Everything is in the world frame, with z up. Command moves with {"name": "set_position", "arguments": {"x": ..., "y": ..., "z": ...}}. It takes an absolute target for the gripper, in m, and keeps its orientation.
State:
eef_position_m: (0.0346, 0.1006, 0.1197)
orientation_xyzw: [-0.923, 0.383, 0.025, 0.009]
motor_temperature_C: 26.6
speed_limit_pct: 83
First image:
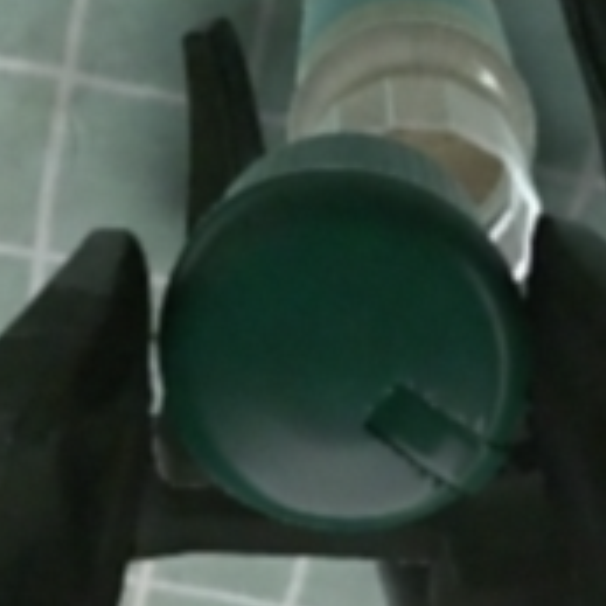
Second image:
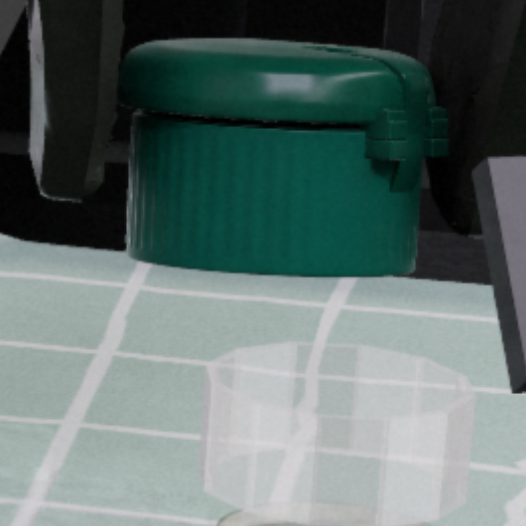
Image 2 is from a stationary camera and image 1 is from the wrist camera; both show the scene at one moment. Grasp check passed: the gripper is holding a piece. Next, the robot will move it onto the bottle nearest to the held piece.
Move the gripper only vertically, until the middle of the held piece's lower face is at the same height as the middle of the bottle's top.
{"name": "set_position", "arguments": {"x": 0.0346, "y": 0.1006, "z": 0.1069}}
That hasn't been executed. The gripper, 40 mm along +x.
{"name": "set_position", "arguments": {"x": 0.0746, "y": 0.1006, "z": 0.1197}}
